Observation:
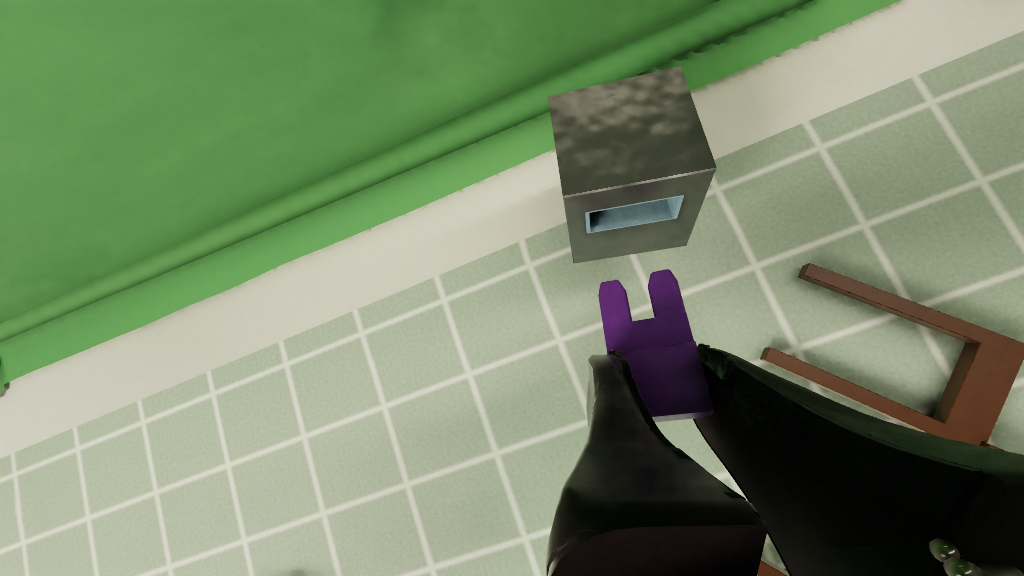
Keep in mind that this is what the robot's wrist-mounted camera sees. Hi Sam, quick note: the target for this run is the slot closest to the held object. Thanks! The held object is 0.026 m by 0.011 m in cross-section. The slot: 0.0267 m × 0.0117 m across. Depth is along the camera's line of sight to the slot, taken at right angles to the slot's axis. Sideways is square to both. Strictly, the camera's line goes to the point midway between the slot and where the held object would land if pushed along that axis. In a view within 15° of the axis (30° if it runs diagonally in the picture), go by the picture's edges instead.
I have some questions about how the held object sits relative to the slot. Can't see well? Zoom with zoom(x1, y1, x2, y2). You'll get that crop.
zoom(490, 140, 800, 450)
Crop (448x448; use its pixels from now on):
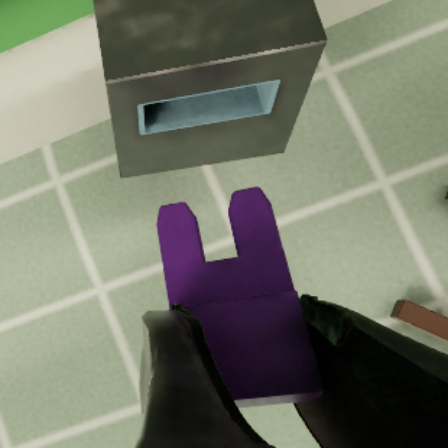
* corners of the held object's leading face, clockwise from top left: (157, 204), (261, 183), (261, 191), (159, 211)
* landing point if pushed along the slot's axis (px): (198, 150)
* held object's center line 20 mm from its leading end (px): (225, 276)
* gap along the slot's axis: 13.1 mm
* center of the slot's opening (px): (205, 109)
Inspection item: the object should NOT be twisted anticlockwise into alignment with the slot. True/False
True
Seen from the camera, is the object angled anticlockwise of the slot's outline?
Yes
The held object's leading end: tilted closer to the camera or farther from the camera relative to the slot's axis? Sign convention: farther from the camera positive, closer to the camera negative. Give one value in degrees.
4
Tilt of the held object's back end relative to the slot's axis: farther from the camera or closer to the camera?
closer
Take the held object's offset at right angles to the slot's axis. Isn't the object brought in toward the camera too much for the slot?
No
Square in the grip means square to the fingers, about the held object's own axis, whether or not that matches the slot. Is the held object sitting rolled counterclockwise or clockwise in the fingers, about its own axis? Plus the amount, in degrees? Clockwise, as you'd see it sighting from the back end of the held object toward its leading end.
21° counterclockwise
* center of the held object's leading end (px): (208, 198)
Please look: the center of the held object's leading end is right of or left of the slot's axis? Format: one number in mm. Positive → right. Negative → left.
-3.6
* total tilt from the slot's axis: 4°
